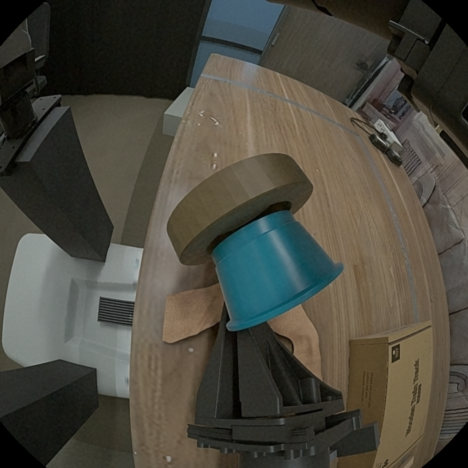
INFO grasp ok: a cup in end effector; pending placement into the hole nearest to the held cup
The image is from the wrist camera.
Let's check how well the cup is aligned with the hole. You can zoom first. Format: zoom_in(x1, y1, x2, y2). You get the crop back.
zoom_in(180, 180, 350, 350)
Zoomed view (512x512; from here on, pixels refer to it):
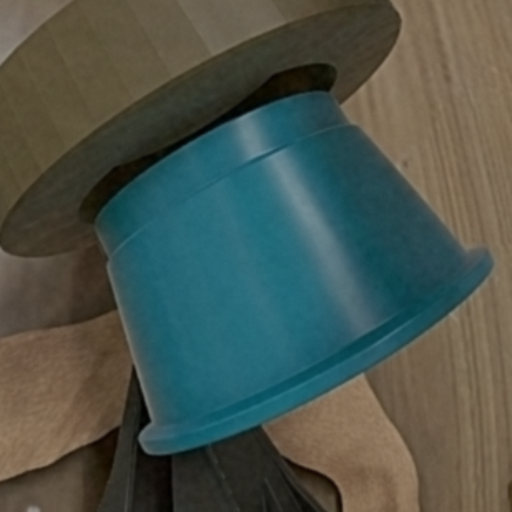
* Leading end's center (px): (217, 168)
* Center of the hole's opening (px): (211, 150)
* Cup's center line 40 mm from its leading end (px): (314, 345)
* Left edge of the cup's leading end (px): (100, 233)
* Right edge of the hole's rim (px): (336, 77)
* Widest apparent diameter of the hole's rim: 298 px
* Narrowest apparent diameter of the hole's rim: 69 px
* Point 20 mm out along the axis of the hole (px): (259, 234)
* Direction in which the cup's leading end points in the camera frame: [-0.45, -0.85, 0.26]
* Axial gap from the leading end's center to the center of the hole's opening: 4 mm
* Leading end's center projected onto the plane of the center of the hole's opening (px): (206, 149)
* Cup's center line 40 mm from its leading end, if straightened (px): (316, 343)

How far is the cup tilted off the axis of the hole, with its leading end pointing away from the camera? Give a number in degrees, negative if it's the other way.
1

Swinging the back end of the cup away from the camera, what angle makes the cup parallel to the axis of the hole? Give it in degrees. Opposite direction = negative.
1

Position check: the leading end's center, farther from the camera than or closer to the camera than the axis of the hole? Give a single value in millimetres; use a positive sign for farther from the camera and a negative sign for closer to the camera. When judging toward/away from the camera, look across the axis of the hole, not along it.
-3

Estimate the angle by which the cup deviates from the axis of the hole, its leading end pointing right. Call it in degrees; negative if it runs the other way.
1

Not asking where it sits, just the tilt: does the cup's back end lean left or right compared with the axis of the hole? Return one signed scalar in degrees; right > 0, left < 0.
-1
